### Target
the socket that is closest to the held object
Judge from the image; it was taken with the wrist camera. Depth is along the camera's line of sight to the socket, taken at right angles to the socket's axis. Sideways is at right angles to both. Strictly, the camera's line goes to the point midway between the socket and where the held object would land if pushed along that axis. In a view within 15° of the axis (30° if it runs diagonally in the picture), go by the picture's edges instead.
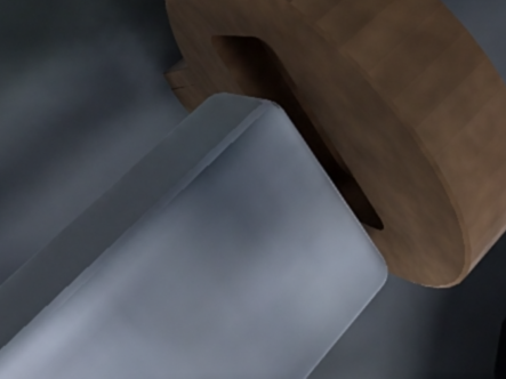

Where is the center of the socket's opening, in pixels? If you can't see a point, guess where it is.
(294, 131)
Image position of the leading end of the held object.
(307, 176)
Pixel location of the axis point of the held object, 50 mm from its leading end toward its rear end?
(152, 338)
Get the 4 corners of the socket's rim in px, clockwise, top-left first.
(204, 34), (265, 37), (391, 236), (316, 202)
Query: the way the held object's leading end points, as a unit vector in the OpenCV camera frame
[0.70, -0.62, 0.36]
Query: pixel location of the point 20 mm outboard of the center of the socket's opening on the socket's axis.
(235, 186)
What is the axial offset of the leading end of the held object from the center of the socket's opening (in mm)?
5.4 mm
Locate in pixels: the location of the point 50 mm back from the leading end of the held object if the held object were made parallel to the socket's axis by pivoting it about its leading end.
(146, 330)
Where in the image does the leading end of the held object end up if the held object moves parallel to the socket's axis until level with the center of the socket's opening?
(323, 161)
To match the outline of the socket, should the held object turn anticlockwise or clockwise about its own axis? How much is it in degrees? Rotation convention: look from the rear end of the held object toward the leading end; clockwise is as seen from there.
anticlockwise, 1°
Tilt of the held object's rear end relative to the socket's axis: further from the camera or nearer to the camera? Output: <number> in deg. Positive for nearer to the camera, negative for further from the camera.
1
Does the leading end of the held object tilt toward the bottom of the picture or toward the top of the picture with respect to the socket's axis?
up
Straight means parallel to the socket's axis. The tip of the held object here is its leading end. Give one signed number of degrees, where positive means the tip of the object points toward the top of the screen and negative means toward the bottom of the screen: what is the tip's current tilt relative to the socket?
2
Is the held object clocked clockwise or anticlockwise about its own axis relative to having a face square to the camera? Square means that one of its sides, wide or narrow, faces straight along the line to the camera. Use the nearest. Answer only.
clockwise
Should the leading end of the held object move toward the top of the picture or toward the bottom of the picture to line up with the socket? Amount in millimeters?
up, 9.9 mm
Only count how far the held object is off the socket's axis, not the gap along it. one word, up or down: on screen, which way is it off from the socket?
down
